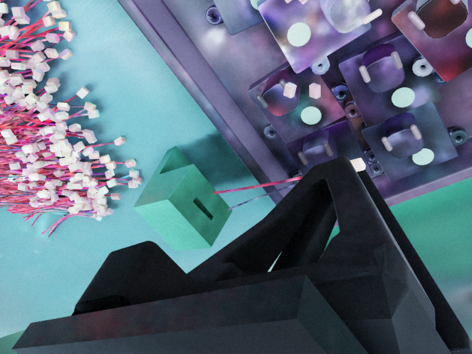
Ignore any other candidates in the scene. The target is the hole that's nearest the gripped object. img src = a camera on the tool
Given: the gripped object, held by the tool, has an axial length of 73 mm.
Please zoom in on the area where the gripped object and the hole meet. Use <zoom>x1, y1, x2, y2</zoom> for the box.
<zoom>160, 140, 300, 280</zoom>
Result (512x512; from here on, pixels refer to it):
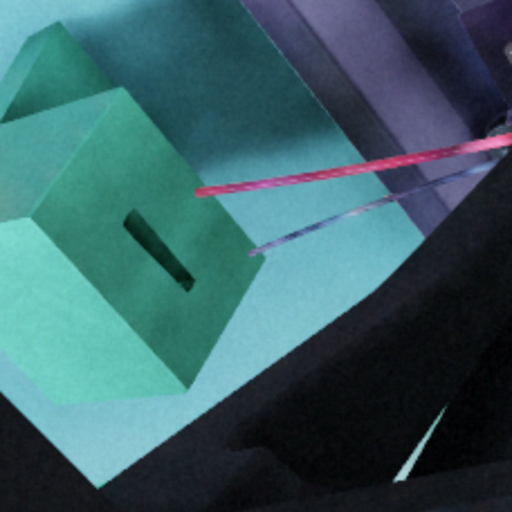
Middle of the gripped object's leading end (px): (222, 223)
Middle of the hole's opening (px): (159, 252)
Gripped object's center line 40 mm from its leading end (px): (474, 159)
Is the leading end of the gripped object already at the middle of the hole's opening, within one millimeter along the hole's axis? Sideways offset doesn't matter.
No
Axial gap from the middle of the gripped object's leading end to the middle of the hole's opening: 1.57 cm
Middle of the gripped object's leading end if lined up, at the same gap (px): (237, 237)
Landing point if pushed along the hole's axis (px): (145, 238)
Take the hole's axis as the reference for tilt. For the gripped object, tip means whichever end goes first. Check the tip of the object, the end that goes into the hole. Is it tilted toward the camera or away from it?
Toward the camera
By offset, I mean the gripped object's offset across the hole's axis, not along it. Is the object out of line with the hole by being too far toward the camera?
Yes
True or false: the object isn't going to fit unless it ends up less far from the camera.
False
